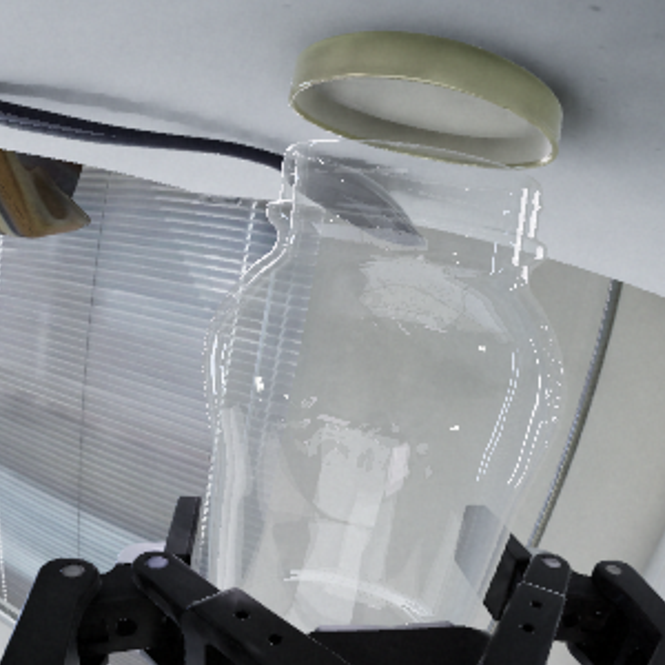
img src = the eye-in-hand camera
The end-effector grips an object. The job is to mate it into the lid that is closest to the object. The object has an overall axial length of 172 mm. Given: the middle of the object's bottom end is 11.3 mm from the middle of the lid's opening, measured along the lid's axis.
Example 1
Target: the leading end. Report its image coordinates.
(414, 164)
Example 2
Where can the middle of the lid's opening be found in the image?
(423, 128)
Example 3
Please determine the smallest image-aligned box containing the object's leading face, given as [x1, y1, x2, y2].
[285, 137, 543, 189]
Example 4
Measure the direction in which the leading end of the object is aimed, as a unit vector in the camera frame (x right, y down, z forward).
[0.07, -0.92, -0.39]
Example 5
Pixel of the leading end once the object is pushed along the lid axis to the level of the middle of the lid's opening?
(421, 119)
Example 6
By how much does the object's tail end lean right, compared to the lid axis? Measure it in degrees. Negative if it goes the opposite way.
3.8
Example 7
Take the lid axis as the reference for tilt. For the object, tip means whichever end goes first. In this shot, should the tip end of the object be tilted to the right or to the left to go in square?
It should be tilted to the right.
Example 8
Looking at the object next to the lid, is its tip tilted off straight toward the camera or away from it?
Its tip is tilted off toward the camera.
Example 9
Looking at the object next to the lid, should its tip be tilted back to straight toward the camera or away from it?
Its tip should be tilted back away from the camera.
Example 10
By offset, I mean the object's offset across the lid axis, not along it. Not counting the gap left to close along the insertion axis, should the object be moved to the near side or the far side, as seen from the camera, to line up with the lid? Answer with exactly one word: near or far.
far
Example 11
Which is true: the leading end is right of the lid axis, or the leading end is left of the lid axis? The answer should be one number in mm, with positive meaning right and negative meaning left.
-0.7
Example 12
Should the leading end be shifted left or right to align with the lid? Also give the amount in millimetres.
right, 0.7 mm
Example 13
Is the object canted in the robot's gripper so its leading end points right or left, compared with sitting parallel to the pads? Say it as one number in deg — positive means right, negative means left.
1.1
